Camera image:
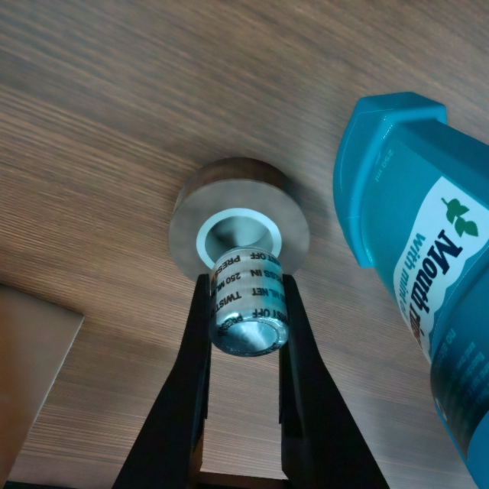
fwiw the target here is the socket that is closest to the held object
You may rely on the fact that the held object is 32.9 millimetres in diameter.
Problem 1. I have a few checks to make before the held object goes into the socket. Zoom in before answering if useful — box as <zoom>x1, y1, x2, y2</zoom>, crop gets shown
<zoom>130, 200, 310, 380</zoom>
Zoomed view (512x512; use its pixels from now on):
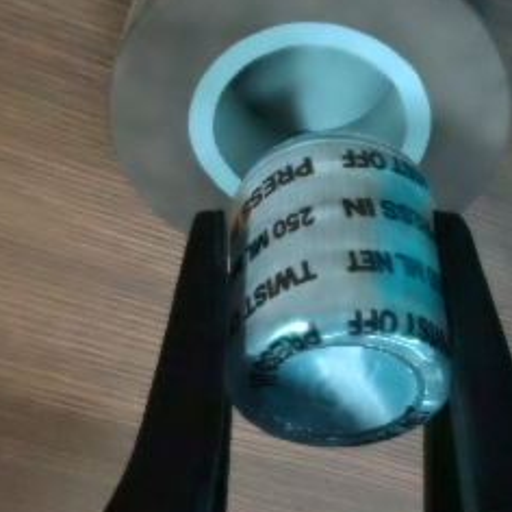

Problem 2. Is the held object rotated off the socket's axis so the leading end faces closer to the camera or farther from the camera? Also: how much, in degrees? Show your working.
If it were straight, the held object would be seen about 41° from end-on
It's seen about 45° from end-on
Its tail end leans 45 - 41 = 4° farther from the camera, so its leading end points closer to the camera
Answer: closer, 4°

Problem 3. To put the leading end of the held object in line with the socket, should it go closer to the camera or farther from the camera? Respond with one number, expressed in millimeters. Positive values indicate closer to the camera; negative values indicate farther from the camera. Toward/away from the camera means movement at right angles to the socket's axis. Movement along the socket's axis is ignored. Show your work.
Leading end at (332, 197), socket at (310, 128)
Gap along the axis ≈ 13.1 mm
Pushed straight in, it lands at (330, 148)
Its miss has a component of 20.5 px farther from the camera
Scale that way ≈ 4.57 px/mm
Offset = 20.5 / 4.57 = 4.5 mm
Answer: 4.5

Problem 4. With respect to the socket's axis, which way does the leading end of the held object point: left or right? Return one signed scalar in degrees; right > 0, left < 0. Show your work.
Leading end at (332, 197)
30 mm back along its center line: (338, 352)
If it were straight, that would be at (338, 340)
The difference has a component of 0.2 px right
At about 7.22 px/mm, that's 0.2 / 7.22 = 0.0 mm
Its tail end leans asin(0.0 / 30) = 0° that way
Answer: 0
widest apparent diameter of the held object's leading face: 188 px
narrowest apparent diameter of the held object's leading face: 133 px
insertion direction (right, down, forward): [-0.02, -0.59, 0.81]
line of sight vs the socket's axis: 36°
